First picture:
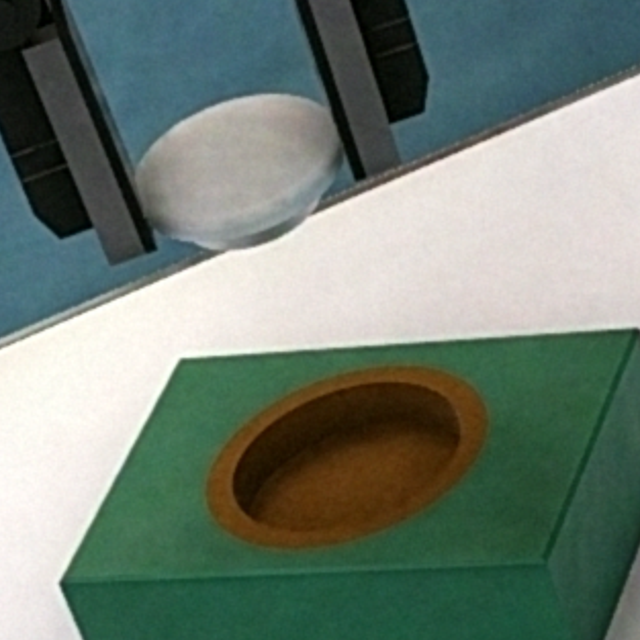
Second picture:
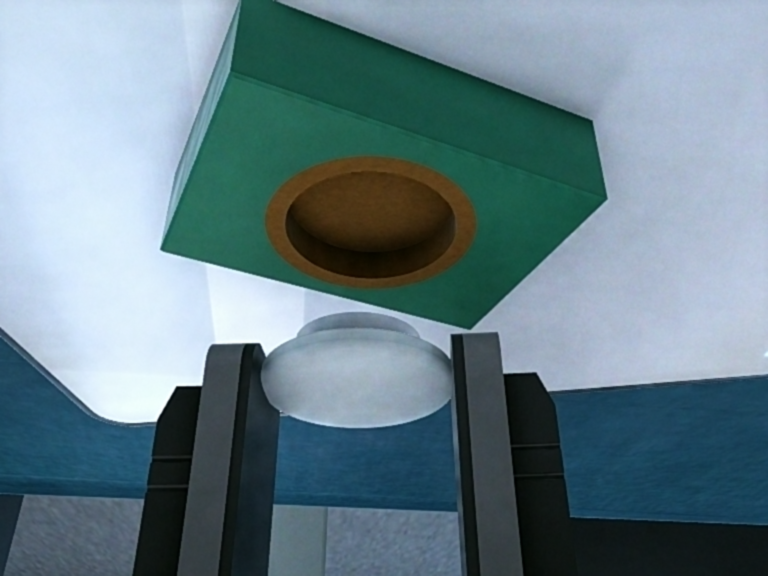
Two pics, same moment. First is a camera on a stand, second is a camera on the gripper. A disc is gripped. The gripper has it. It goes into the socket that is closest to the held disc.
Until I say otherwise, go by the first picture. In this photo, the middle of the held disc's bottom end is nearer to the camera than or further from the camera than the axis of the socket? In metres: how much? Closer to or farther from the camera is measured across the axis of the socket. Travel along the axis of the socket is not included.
0.0142 m further
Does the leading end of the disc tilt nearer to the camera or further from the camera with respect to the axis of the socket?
Further
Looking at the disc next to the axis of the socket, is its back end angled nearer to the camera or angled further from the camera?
Nearer
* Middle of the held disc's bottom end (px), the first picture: (252, 206)
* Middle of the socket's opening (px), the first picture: (346, 454)
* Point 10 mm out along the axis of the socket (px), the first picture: (324, 396)
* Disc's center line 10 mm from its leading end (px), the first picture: (231, 147)
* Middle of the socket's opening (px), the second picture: (370, 229)
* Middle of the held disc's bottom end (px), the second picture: (358, 342)
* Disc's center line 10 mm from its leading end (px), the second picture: (357, 402)
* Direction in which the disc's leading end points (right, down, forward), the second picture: [-0.01, -0.86, 0.52]
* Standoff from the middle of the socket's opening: 0.0334 m
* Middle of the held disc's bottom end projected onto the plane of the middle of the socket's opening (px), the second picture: (362, 179)
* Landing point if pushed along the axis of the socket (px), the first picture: (325, 402)
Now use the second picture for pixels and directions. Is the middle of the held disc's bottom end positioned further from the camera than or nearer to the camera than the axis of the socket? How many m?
0.0141 m nearer
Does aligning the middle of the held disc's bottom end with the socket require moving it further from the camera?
Yes
